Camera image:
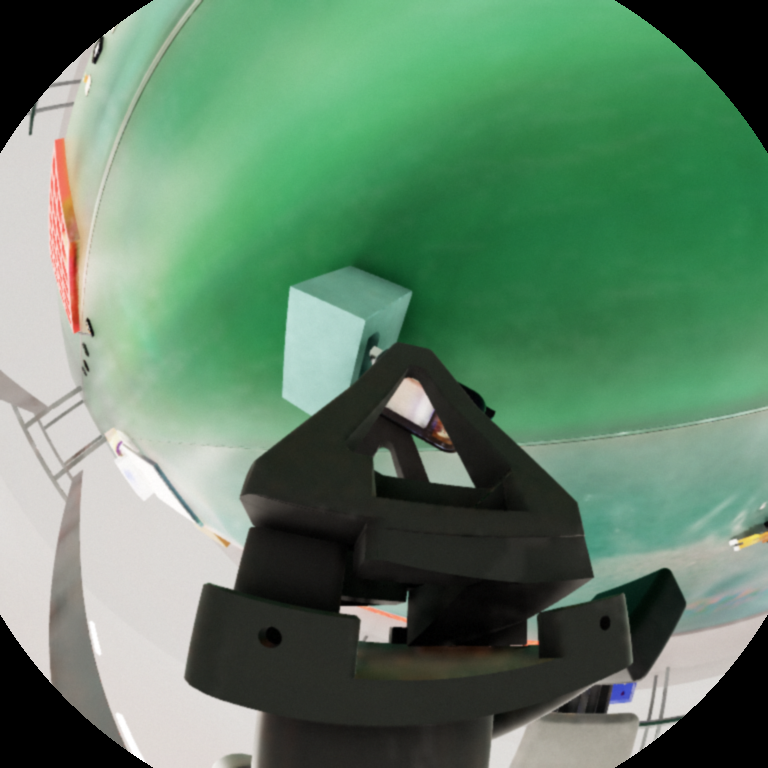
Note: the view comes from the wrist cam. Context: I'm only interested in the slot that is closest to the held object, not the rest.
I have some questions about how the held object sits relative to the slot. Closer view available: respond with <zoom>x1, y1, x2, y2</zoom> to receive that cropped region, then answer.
<zoom>310, 290, 450, 430</zoom>
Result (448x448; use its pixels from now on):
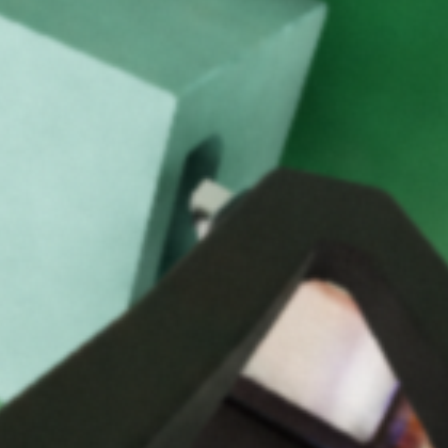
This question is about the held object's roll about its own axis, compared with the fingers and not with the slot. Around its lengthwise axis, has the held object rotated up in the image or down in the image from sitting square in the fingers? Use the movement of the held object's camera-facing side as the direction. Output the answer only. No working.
Down
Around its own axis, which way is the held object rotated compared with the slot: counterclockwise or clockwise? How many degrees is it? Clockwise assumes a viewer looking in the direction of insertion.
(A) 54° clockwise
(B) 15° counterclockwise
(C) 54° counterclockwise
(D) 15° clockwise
B
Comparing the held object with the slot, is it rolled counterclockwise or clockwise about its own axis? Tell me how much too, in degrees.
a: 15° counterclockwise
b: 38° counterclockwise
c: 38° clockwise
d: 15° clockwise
a
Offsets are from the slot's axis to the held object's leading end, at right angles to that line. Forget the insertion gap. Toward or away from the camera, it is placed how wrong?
Too much toward the camera
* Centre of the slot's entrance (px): (177, 259)
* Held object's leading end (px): (184, 263)
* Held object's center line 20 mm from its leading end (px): (319, 337)
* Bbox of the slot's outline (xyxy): [133, 133, 222, 380]
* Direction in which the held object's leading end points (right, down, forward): [-0.85, -0.47, 0.23]
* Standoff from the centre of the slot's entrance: 2.6 mm
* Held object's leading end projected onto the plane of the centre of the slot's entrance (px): (167, 254)
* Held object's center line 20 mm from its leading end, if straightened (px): (320, 335)
